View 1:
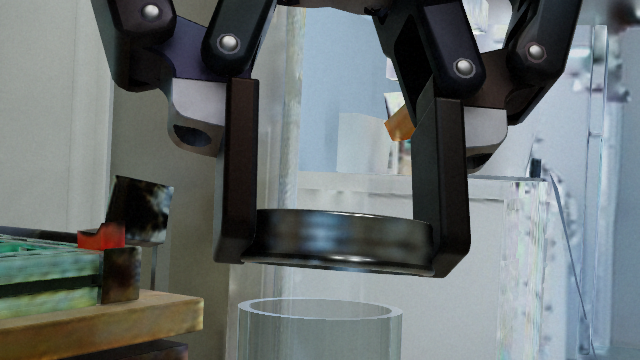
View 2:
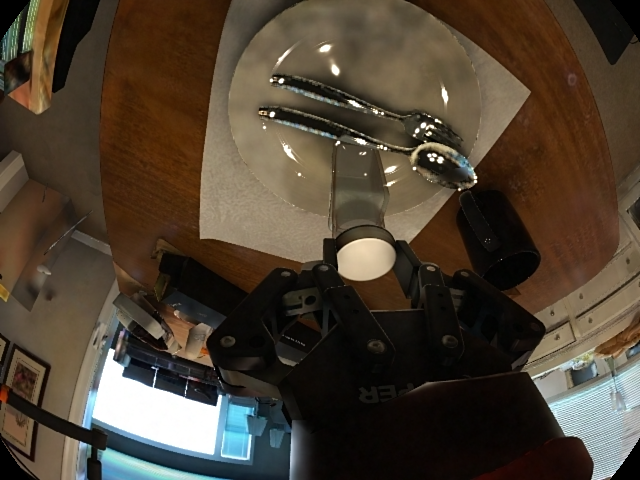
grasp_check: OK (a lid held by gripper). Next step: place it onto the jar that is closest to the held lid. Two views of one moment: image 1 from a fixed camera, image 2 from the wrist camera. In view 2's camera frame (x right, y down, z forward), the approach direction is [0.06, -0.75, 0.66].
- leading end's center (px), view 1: (336, 268)
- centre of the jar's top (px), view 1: (320, 307)
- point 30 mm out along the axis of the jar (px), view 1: (324, 174)
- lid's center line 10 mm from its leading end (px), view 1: (340, 224)
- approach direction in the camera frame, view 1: [-0.03, 1.00, 0.01]
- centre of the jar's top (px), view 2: (359, 236)
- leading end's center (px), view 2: (363, 249)
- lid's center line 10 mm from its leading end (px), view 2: (365, 260)
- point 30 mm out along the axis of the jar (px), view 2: (361, 272)
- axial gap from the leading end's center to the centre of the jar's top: 9.1 mm
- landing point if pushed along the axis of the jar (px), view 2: (362, 239)
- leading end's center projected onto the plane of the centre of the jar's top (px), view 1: (335, 309)
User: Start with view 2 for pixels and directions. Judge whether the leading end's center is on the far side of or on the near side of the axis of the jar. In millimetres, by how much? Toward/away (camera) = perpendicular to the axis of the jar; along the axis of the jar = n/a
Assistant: far side, 3.2 mm
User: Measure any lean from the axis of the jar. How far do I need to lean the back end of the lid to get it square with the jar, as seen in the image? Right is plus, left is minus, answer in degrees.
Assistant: -5°
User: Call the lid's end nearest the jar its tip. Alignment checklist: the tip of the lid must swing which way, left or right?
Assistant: right
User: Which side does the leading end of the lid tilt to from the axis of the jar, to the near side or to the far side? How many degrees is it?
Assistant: far side, 5 degrees
